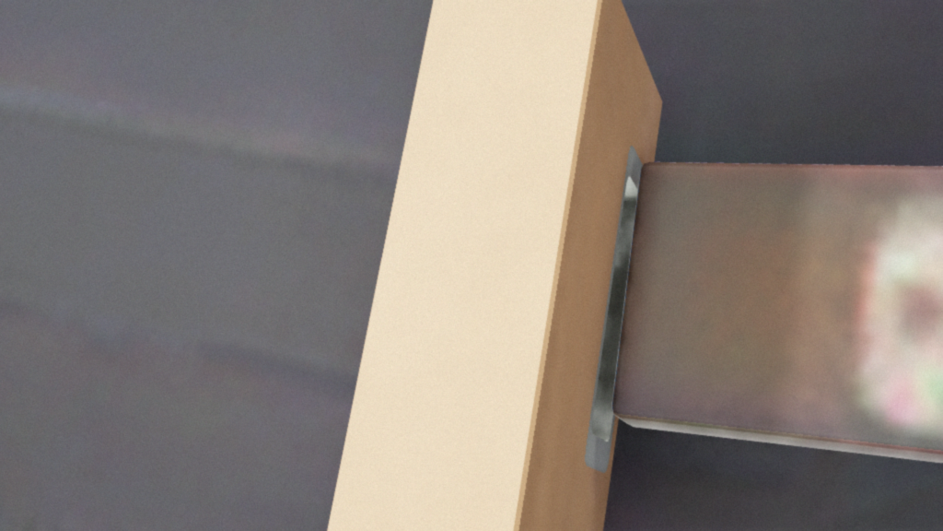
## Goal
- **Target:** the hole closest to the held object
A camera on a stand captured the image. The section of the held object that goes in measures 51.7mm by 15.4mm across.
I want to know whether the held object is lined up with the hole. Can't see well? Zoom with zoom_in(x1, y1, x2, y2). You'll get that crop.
zoom_in(413, 1, 943, 531)
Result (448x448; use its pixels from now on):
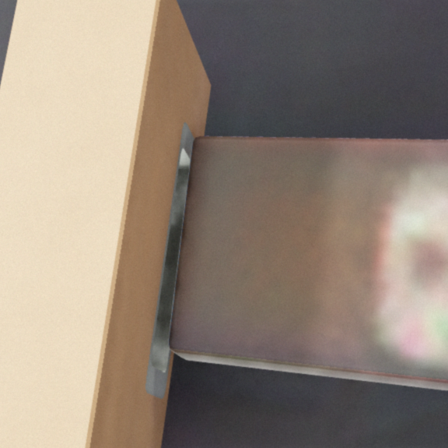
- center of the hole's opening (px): (174, 260)
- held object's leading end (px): (184, 246)
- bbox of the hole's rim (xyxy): [150, 145, 194, 373]
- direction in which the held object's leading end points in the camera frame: [-0.92, -0.06, 0.39]
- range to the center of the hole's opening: 20.7 cm
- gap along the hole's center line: 3 mm
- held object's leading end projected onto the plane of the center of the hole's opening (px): (174, 245)

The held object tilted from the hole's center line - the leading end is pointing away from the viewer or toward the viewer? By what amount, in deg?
away, 0.8°

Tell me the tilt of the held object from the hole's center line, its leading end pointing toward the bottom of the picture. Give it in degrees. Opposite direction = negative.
0.9

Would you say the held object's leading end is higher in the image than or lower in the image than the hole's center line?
higher

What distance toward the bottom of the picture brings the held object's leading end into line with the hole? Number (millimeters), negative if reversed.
3
